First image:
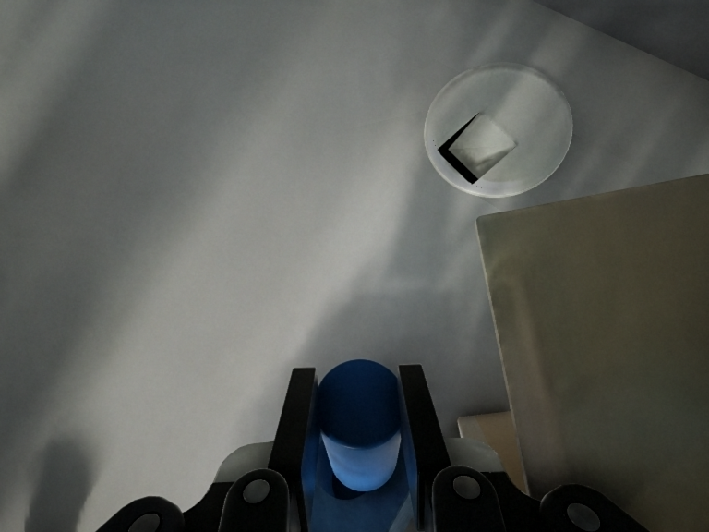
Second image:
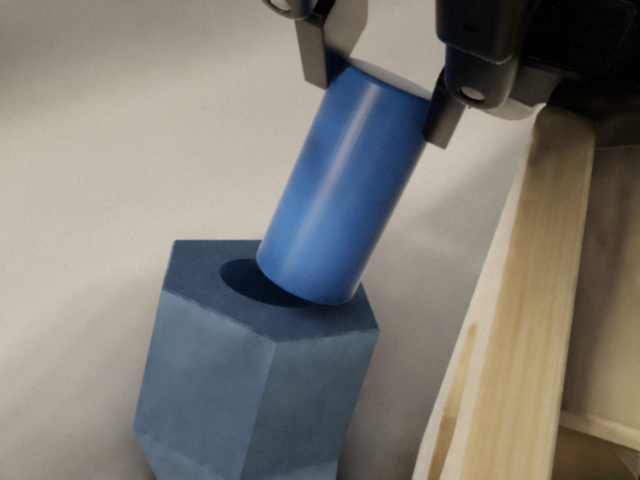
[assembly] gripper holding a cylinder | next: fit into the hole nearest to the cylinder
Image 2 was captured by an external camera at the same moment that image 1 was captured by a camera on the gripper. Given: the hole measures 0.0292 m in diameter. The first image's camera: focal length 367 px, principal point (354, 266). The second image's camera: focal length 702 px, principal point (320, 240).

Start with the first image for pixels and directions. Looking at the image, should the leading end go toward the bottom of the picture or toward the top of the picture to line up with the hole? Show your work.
Leading end at (363, 453), hole at (347, 460)
Gap along the axis ≈ 4.2 mm
Pushed straight in, it lands at (364, 456)
Its miss has a component of 3.3 px toward the top of the picture
Scale that way ≈ 2.52 px/mm
Offset = 3.3 / 2.52 = 1.3 mm
=> Down
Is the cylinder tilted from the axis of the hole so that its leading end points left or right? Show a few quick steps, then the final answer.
Leading end at (363, 453)
50 mm back along its center line: (360, 408)
If it were straight, that would be at (338, 410)
The difference has a component of 21.8 px right
At about 3.02 px/mm, that's 21.8 / 3.02 = 7.2 mm
Its rear end leans asin(7.2 / 50) = 8° that way, so its leading end points left
=> Left
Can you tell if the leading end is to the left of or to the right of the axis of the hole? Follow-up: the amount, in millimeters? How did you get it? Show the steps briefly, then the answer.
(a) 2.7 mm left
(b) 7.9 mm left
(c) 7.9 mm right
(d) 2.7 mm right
Leading end at (363, 453), hole at (347, 460)
Gap along the axis ≈ 4.2 mm
Pushed straight in, it lands at (364, 456)
Its miss has a component of 18.0 px right
Scale that way ≈ 2.27 px/mm
Offset = 18.0 / 2.27 = 7.9 mm
=> c
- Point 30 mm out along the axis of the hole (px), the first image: (331, 438)
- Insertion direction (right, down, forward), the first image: [0.18, 0.66, 0.73]
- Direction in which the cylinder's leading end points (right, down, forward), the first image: [0.04, 0.67, 0.74]
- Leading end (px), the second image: (303, 276)
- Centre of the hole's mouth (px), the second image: (272, 281)
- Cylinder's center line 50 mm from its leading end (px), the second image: (380, 107)
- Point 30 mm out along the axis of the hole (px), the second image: (299, 179)
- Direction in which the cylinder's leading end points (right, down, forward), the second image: [-0.39, 0.85, 0.35]
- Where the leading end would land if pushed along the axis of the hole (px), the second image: (300, 290)
